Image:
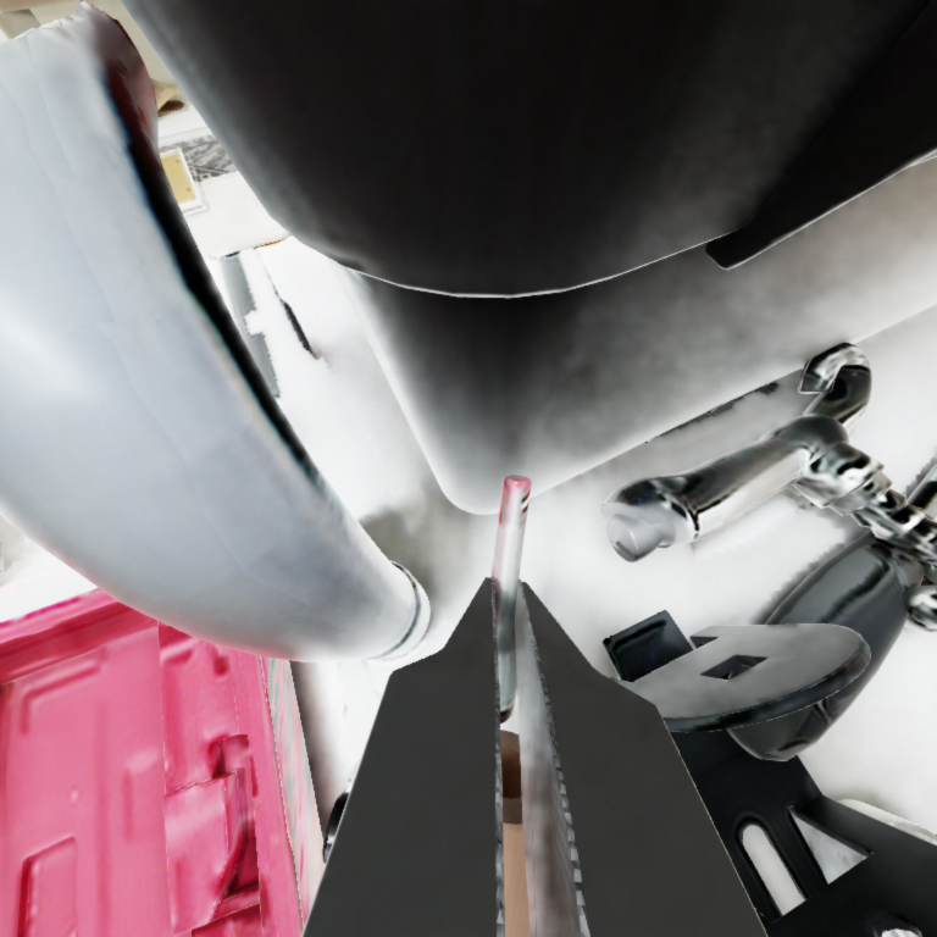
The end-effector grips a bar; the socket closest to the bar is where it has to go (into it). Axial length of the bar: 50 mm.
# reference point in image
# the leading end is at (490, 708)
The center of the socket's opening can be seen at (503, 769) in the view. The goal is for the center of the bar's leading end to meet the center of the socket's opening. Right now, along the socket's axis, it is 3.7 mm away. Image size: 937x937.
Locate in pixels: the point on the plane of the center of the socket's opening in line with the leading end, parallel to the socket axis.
(488, 725)
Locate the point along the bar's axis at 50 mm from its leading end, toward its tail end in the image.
(521, 477)
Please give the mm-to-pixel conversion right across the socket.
5.6
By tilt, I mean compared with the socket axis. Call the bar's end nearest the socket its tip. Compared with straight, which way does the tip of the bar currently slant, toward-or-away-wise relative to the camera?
Away from the camera
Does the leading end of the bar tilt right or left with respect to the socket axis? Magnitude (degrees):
0.0 degrees
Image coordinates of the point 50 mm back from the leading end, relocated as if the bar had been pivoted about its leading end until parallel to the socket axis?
(522, 476)
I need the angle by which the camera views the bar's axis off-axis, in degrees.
50.1 degrees
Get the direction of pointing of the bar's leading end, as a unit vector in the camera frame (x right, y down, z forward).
[-0.11, 0.99, 0.13]
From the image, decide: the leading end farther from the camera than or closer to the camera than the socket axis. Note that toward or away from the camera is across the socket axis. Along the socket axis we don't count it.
Farther
